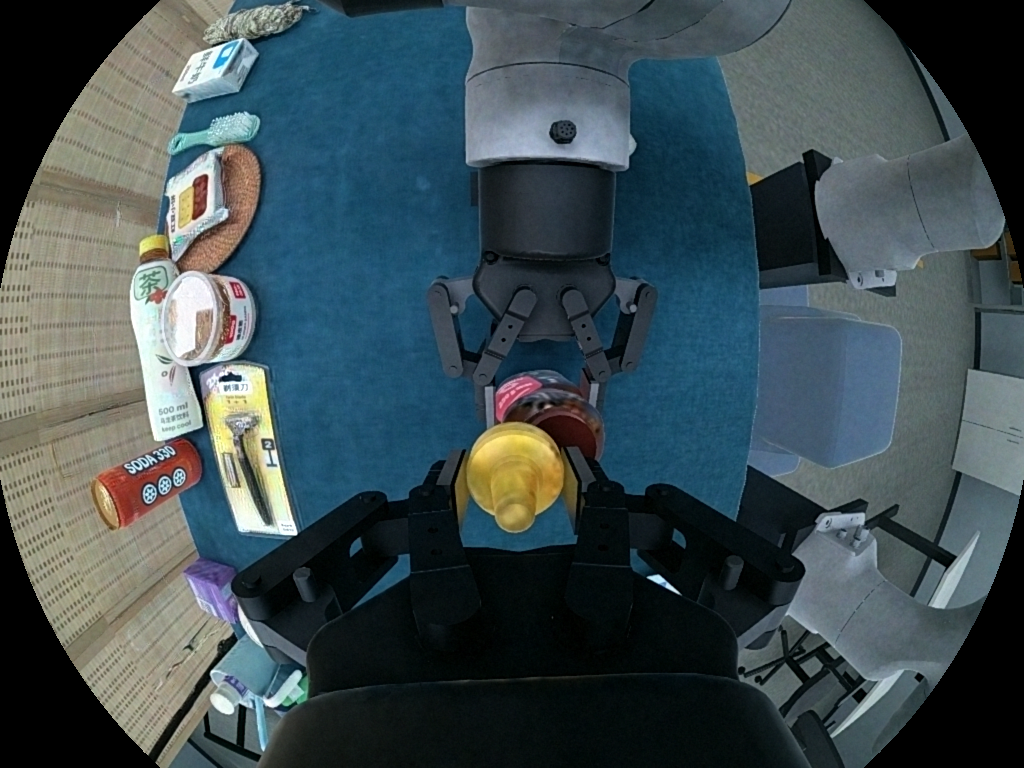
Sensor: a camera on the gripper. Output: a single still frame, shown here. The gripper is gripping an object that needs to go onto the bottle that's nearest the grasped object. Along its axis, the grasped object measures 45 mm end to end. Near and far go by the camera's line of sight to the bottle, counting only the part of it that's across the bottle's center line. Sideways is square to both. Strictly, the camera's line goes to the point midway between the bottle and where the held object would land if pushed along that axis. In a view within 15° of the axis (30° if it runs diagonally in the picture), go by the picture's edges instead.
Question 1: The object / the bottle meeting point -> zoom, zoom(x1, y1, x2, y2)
zoom(400, 340, 670, 610)
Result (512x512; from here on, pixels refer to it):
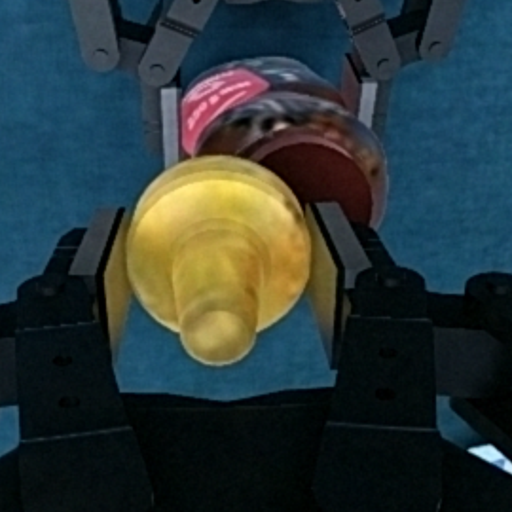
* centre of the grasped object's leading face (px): (218, 238)
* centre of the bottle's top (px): (304, 211)
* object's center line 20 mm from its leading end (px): (218, 272)
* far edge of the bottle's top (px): (325, 270)
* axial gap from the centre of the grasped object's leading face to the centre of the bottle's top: 12.5 mm
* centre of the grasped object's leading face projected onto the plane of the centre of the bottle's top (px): (214, 220)
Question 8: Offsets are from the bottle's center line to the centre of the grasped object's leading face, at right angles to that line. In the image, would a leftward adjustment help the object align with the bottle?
No
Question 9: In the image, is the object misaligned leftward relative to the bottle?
Yes
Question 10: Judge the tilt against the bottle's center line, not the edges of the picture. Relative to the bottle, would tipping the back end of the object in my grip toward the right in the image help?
Yes
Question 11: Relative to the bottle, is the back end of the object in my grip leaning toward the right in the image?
No
